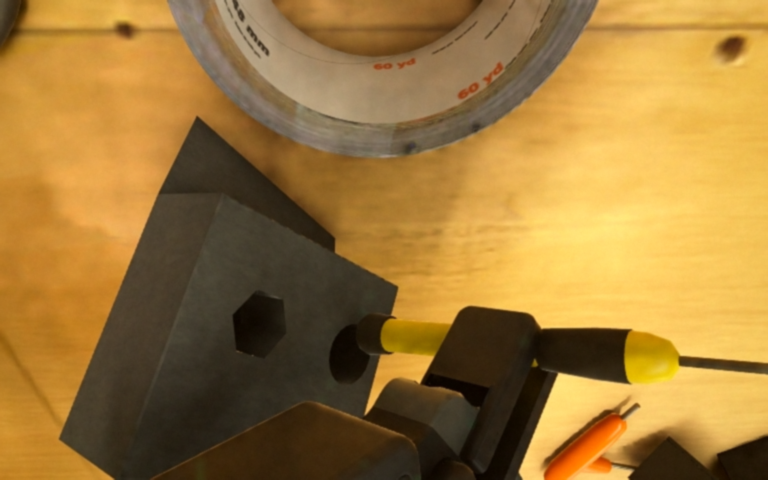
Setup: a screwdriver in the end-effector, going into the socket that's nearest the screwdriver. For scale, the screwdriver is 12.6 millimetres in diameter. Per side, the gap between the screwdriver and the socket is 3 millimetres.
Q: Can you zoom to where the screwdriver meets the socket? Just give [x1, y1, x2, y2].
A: [270, 250, 440, 420]
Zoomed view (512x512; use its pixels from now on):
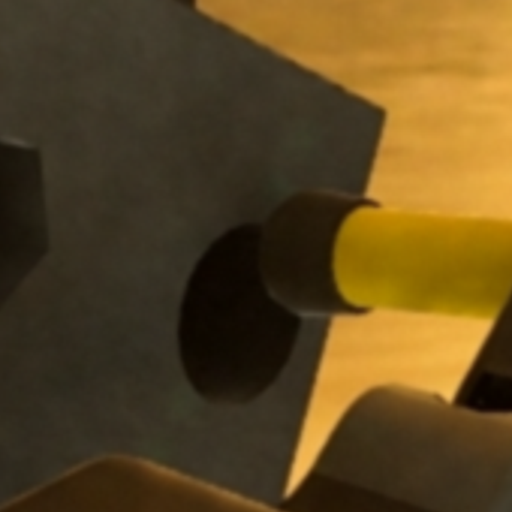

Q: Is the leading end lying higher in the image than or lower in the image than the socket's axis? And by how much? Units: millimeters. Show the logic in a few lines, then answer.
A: Leading end at [294, 250], socket at [243, 314]
Gap along the axis ≈ 5.2 mm
Pushed straight in, it lands at [256, 242]
Its miss has a component of 72.7 px toward the top of the picture
Scale that way ≈ 9.95 px/mm
Offset = 72.7 / 9.95 = 7.3 mm
So: 7.3 mm higher

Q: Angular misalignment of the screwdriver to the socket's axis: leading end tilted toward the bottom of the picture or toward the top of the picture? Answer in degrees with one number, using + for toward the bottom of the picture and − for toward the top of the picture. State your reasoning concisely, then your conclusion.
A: Leading end at [294, 250]
20 mm back along its center line: [457, 264]
If it were straight, that would be at [456, 283]
The difference has a component of 18.0 px toward the top of the picture
At about 10.91 px/mm, that's 18.0 / 10.91 = 1.6 mm
Its rear end leans asin(1.6 / 20) = 5° that way, so its leading end points toward the bottom of the picture
So: +5

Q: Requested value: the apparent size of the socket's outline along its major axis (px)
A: 188

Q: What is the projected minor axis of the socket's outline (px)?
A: 121

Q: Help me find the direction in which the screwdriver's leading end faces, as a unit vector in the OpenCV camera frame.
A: [-0.78, 0.04, 0.63]

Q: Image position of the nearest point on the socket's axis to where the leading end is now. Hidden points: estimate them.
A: [281, 323]
